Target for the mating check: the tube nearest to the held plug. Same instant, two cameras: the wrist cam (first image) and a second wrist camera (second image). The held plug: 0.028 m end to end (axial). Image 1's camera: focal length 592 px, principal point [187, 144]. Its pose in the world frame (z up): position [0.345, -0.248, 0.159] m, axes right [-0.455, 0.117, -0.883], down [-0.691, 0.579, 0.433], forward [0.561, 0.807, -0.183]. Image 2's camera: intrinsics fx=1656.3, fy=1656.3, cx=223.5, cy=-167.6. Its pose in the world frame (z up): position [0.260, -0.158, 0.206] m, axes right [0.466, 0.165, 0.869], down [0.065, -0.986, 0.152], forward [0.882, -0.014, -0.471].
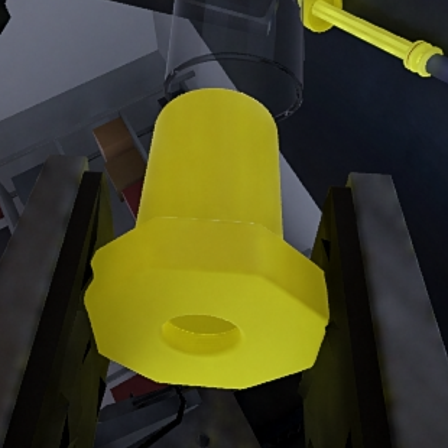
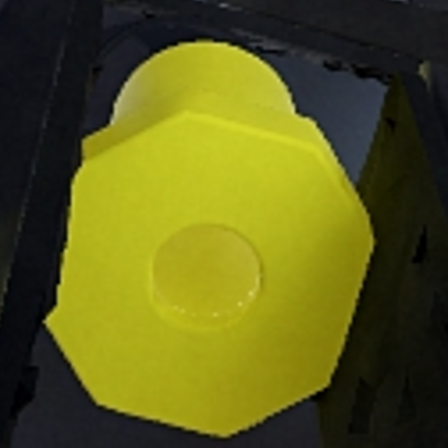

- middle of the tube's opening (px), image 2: [177, 118]
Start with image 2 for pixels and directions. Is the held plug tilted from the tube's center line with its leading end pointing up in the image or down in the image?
up
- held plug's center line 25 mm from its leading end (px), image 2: [205, 257]
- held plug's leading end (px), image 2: [204, 128]
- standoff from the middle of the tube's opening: 6 mm
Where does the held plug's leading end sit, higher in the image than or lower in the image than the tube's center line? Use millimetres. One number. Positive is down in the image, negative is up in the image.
1
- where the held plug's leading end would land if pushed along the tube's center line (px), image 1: [218, 95]
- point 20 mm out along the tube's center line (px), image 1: [223, 240]
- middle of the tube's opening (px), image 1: [232, 96]
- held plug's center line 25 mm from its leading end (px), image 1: [203, 304]
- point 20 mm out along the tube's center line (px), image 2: [200, 129]
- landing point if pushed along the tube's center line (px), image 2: [197, 124]
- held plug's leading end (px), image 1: [215, 134]
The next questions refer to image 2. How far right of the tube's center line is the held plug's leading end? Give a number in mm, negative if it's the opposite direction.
2
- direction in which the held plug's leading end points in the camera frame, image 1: [0.08, -0.70, 0.71]
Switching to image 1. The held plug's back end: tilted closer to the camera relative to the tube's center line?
yes
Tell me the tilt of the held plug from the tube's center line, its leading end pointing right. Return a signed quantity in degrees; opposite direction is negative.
0
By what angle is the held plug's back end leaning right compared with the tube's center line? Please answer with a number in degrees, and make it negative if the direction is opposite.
0
